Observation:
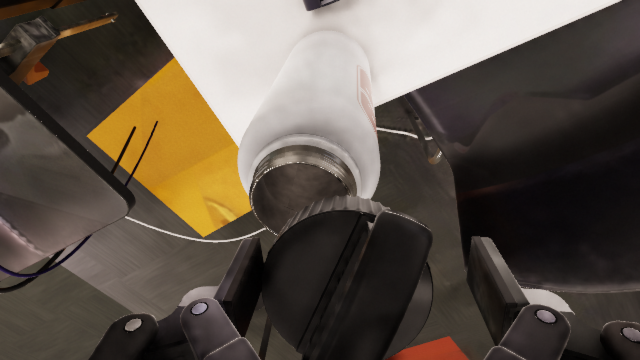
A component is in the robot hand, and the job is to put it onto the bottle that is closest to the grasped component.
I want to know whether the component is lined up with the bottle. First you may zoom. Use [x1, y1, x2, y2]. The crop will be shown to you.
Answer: [210, 10, 560, 360]
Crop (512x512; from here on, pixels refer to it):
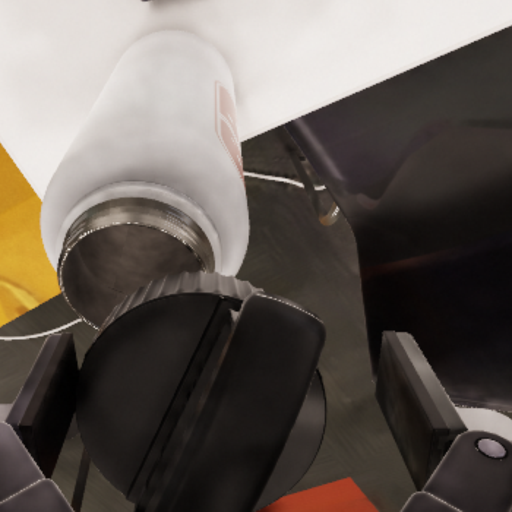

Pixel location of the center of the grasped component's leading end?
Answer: (199, 374)

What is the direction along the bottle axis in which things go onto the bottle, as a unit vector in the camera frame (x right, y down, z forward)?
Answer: [0.08, -0.56, 0.82]

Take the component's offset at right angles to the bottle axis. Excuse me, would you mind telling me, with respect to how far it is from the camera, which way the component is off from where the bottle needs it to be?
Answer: Too far from the camera

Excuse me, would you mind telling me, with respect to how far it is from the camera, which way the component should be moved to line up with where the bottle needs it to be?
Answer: Nearer the camera

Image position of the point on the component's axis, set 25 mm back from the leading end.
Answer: (197, 416)

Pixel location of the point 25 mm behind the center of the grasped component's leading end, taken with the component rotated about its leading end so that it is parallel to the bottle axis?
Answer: (197, 443)

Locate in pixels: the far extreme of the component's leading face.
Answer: (185, 468)

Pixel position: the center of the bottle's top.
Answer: (133, 286)

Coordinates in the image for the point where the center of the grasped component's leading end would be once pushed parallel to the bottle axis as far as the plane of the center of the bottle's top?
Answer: (201, 297)

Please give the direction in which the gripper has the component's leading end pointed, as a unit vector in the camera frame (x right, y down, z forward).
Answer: [0.10, -0.21, 0.97]

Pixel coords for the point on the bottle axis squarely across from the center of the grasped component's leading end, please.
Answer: (118, 361)

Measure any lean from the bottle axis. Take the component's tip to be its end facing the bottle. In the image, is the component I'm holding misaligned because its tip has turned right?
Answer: Yes

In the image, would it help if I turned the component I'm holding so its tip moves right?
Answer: No

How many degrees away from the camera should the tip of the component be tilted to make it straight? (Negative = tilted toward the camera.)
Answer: -21°

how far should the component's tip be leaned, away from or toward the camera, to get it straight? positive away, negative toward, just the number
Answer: -21°

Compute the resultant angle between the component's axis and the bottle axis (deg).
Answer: 22
